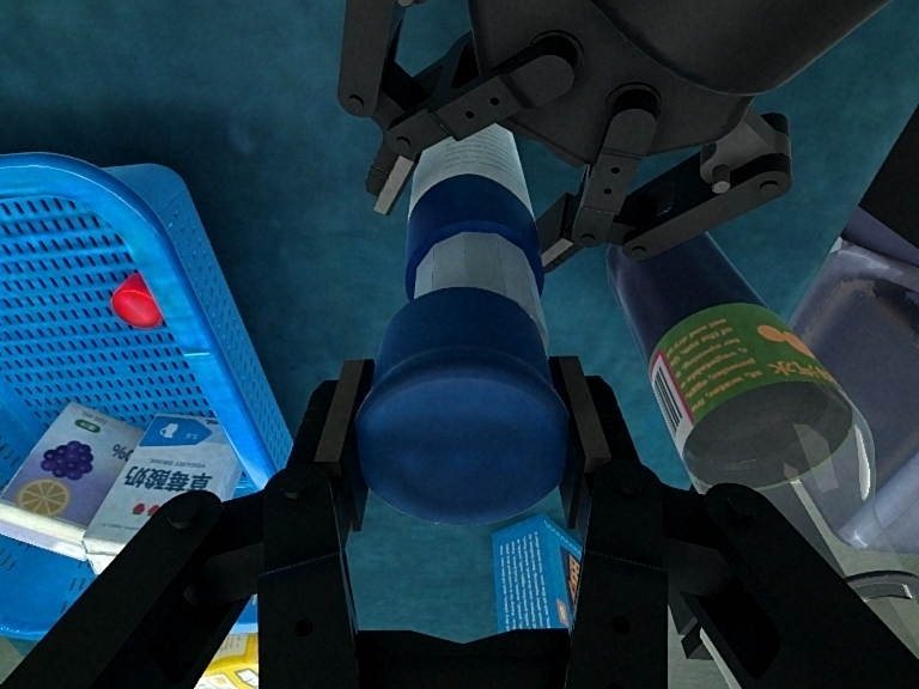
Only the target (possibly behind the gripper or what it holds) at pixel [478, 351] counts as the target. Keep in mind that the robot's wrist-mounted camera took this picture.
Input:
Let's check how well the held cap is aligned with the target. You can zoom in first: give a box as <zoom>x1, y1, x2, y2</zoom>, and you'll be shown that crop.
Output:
<zoom>340, 210, 630, 500</zoom>
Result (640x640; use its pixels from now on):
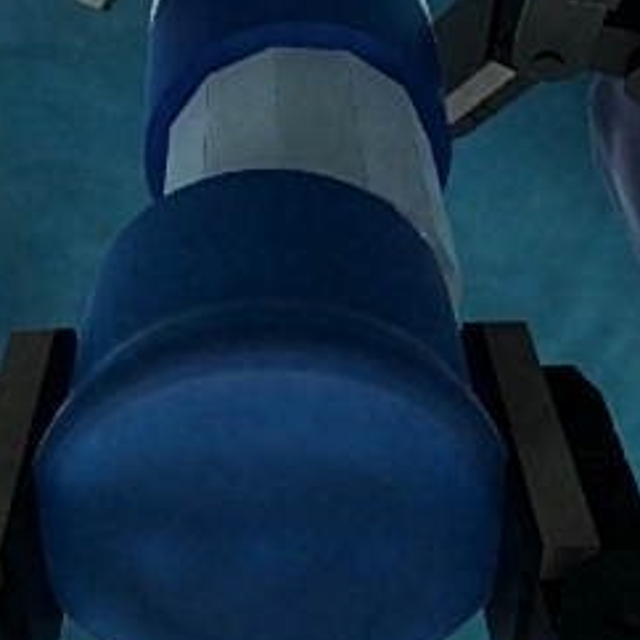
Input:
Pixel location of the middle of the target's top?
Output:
(307, 311)
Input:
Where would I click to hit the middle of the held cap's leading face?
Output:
(269, 328)
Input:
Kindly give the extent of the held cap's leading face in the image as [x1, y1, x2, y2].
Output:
[87, 167, 450, 464]
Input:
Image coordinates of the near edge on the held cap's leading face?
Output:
(260, 168)
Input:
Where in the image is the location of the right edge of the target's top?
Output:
(463, 304)
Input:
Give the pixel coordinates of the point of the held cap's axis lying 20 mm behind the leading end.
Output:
(270, 433)
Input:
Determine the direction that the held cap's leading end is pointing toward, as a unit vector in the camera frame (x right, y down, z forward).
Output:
[0.00, -0.56, 0.83]
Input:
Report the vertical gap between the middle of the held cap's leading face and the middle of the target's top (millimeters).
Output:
3.6
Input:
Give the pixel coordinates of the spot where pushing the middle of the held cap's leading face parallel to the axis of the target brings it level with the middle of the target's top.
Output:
(269, 310)
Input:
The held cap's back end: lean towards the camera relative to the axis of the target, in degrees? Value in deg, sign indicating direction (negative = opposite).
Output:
4
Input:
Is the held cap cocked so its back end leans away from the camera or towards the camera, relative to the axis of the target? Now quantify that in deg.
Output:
4° towards
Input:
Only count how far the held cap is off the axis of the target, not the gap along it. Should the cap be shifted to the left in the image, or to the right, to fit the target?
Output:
It should be shifted to the right.
